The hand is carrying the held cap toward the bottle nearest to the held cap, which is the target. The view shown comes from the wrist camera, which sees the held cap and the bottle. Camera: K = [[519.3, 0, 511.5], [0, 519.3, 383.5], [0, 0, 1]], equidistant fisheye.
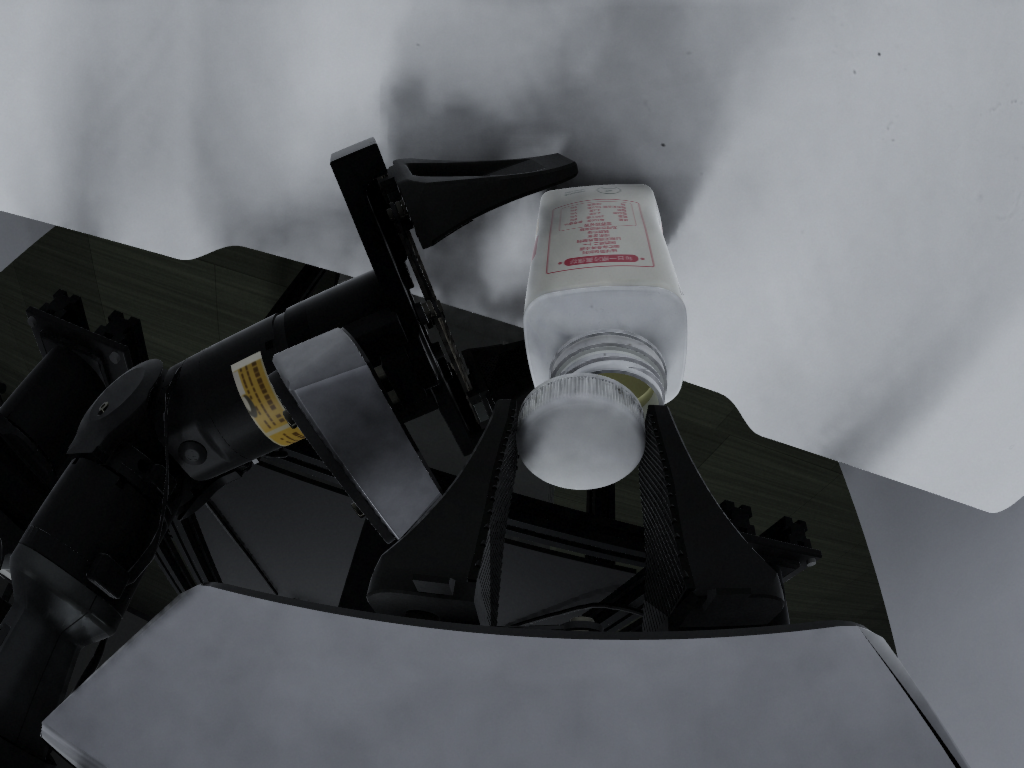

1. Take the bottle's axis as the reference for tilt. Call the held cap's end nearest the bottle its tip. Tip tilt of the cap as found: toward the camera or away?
As found, the tip is tilted 6° away from the camera.
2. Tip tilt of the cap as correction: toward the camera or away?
As correction, the tip should be tilted 6° toward the camera.
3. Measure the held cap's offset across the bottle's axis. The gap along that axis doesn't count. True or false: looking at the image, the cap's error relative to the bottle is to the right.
False
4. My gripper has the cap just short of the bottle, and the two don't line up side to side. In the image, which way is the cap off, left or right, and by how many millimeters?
Left, 8.9 mm
